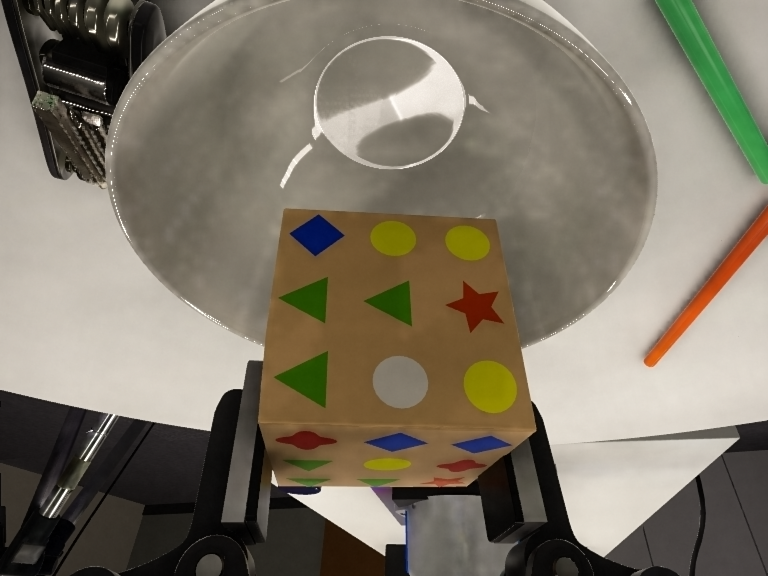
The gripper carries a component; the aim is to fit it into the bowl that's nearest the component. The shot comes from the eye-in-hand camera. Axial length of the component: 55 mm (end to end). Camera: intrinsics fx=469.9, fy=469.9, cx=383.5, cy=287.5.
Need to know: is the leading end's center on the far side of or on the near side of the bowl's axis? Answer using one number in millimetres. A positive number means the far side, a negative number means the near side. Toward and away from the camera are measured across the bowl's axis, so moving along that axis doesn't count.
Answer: +0.3
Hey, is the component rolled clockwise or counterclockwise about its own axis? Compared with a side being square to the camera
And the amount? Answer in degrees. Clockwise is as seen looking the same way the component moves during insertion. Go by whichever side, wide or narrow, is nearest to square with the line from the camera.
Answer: 6.1 deg clockwise
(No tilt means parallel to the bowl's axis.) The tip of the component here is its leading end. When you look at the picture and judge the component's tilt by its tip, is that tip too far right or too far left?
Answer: The tip is too far left.
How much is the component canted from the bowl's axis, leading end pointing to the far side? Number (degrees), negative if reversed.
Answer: -2.1
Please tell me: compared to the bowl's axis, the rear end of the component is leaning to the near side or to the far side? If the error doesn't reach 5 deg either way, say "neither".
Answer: neither
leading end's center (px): [381, 272]
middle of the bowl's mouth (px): [381, 255]
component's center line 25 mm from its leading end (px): [383, 348]
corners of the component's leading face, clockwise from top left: [282, 204], [495, 215], [451, 320], [295, 316]
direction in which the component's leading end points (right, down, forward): [-0.02, -0.83, 0.56]
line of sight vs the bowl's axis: 49.8 deg
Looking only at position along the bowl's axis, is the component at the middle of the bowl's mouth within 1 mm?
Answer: no
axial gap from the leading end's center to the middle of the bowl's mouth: 6.4 mm
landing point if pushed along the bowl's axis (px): [382, 256]
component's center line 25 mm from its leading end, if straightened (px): [377, 346]
